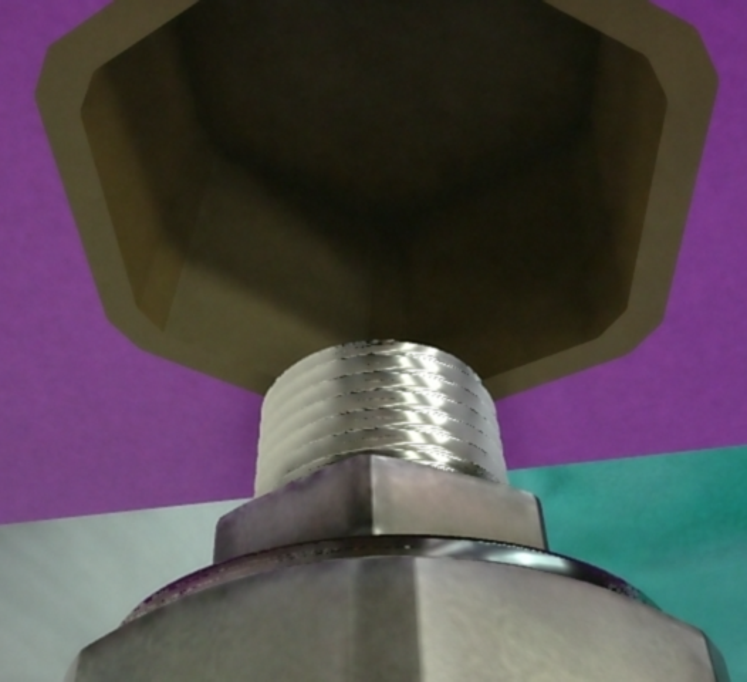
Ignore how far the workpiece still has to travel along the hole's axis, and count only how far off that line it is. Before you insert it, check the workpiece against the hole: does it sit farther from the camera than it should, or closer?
Farther
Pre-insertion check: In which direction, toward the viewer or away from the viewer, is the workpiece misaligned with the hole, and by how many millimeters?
Away from the viewer, 16 mm
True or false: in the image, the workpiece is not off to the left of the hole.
True
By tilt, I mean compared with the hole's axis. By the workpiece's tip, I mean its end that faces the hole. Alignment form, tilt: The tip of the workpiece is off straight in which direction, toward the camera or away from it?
The tip is off straight by 2° toward the camera.
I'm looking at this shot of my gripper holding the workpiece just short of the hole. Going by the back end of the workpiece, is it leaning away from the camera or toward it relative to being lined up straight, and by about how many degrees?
Away from the camera, 2°
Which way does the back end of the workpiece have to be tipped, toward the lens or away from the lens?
Toward the lens
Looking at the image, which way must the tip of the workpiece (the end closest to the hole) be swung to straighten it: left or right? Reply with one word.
right
